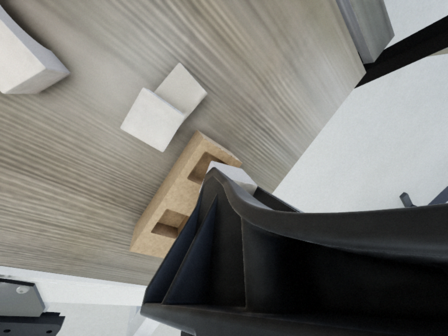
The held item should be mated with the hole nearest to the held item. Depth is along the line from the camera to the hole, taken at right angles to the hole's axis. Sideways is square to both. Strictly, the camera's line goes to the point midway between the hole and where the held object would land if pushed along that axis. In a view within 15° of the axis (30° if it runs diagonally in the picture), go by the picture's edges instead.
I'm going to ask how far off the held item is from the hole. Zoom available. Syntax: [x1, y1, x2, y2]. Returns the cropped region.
[160, 130, 270, 240]
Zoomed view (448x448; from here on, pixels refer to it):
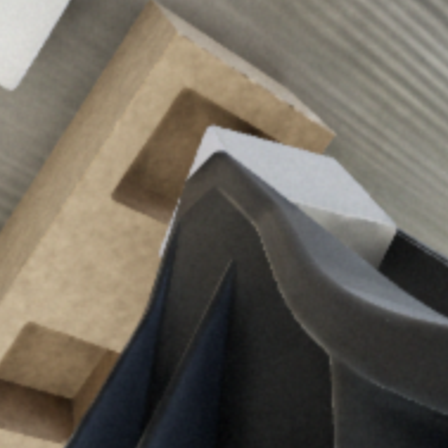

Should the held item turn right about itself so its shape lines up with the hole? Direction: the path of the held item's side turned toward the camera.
yes

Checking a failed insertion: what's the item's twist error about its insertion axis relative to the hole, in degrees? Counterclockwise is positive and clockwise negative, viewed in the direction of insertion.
14.2°

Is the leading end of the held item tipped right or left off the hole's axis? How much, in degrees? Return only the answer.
right, 1.0°

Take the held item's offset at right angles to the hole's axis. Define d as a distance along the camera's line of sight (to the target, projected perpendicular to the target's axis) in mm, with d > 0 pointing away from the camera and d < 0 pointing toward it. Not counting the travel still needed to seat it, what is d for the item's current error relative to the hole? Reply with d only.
2.7

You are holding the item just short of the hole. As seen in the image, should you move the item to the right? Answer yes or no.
No

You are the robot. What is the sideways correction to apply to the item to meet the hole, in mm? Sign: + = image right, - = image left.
-5.0 mm
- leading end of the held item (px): (248, 206)
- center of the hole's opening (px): (201, 172)
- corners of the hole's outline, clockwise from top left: (184, 83), (289, 147), (217, 250), (108, 197)
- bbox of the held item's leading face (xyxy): [157, 122, 337, 278]
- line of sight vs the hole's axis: 28.0°
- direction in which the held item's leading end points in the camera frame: [-0.28, -0.39, 0.87]
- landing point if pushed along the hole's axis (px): (226, 170)
